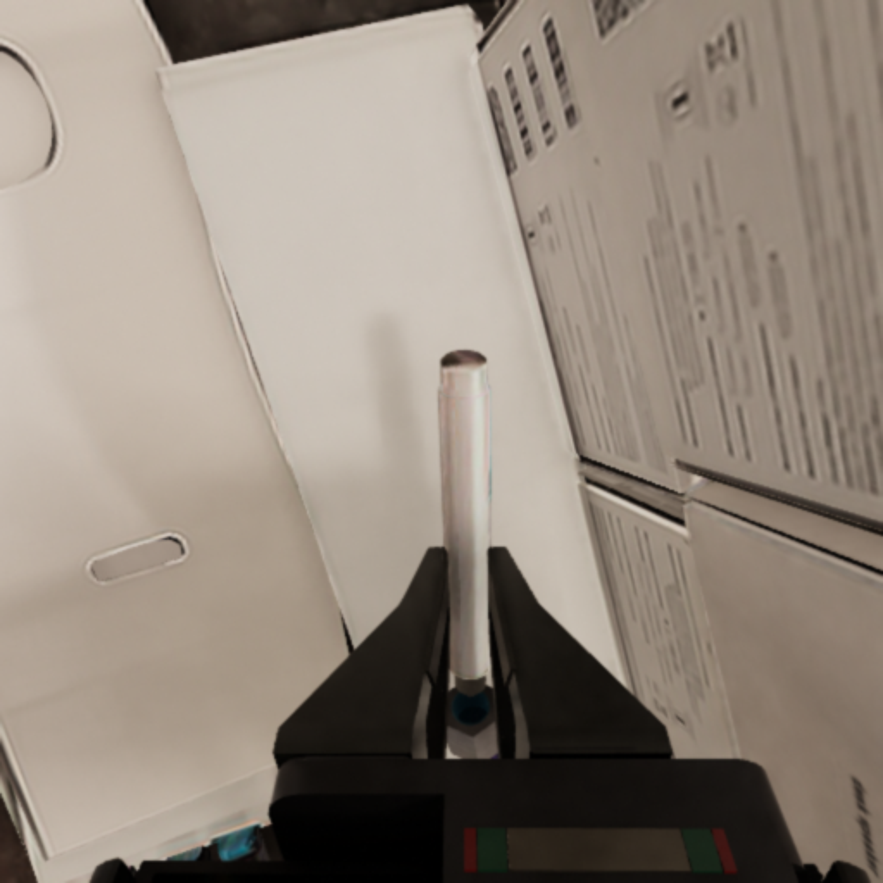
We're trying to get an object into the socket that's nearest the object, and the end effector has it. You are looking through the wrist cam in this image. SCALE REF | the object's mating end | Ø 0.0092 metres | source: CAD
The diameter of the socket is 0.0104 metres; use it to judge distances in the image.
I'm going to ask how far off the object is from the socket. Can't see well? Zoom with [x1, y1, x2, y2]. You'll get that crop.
[400, 580, 580, 760]
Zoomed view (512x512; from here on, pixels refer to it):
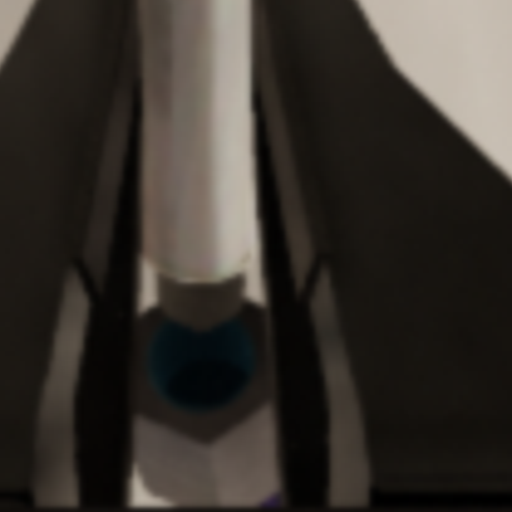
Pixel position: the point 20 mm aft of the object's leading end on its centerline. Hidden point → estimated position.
(198, 186)
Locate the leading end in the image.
(201, 328)
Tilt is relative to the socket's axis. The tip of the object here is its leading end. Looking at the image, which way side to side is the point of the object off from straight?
Left
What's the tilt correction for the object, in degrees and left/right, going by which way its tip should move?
7° right
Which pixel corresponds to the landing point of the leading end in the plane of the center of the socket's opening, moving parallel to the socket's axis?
(202, 330)
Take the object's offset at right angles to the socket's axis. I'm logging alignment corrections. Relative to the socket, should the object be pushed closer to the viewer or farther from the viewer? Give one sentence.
It should be pushed closer to the viewer.
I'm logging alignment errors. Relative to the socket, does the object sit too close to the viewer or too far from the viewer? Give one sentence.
It sits too far from the viewer.
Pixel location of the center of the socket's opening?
(201, 358)
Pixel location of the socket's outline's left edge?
(151, 368)
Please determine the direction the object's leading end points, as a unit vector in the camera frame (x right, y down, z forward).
[0.04, 0.89, 0.45]
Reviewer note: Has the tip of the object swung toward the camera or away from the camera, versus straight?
The tip has swung 13° toward the camera.
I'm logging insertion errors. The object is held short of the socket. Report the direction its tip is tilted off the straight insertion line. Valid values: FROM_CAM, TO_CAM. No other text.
TO_CAM
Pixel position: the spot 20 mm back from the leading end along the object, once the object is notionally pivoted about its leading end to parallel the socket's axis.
(182, 226)
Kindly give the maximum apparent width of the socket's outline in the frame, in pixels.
101
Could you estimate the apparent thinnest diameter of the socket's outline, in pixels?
95
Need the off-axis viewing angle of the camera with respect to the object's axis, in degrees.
42
